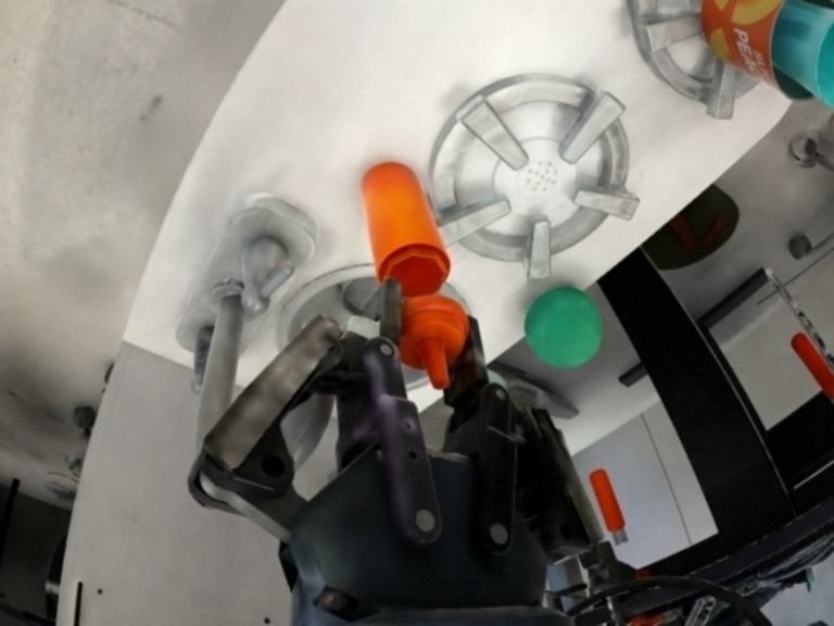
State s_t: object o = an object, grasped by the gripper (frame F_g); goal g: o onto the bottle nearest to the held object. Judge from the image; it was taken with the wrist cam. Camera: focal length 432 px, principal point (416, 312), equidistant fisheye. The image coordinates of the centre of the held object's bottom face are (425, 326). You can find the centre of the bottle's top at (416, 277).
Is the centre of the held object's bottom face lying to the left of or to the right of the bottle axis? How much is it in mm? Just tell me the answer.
1 mm right
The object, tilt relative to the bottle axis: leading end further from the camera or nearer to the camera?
Further
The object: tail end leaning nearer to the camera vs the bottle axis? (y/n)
Yes
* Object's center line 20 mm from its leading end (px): (432, 362)
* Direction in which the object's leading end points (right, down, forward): [-0.11, -0.66, 0.74]
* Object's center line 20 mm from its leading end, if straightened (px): (432, 365)
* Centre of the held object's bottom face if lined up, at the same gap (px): (424, 326)
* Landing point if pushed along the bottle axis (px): (417, 278)
